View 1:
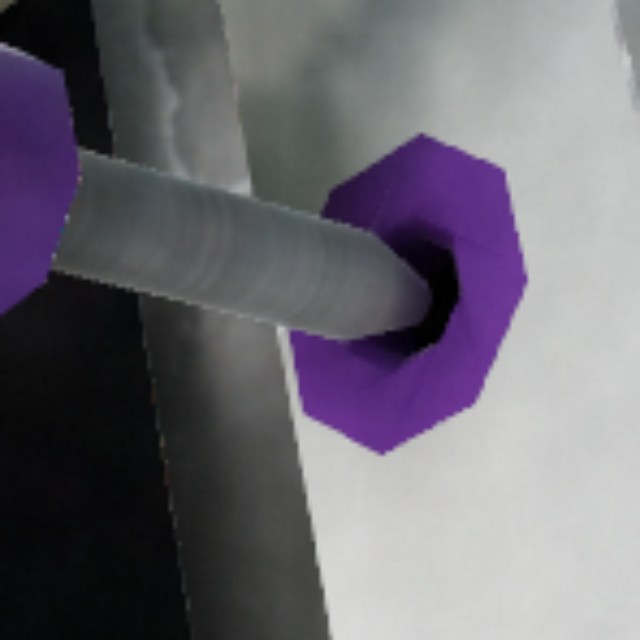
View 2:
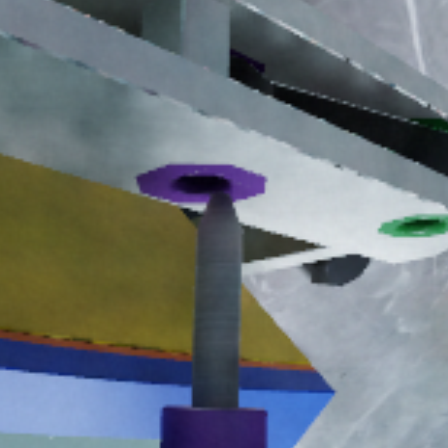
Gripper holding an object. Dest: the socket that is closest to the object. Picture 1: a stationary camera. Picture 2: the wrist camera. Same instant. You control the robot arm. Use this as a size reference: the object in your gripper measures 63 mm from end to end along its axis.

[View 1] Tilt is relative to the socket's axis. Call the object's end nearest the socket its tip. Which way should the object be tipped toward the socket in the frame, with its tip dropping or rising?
dropping

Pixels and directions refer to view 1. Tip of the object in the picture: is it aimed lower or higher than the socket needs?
higher

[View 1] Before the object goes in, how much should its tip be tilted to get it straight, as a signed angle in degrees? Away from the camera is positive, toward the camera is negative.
+2°

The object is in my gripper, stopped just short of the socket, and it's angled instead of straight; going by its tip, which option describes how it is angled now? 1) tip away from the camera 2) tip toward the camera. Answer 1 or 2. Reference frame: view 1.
2

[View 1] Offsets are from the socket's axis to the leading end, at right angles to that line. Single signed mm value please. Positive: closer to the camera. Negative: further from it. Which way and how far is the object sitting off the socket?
2.6

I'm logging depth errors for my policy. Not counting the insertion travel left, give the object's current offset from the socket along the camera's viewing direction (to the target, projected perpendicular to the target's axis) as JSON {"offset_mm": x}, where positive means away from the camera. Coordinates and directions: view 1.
{"offset_mm": -2.6}
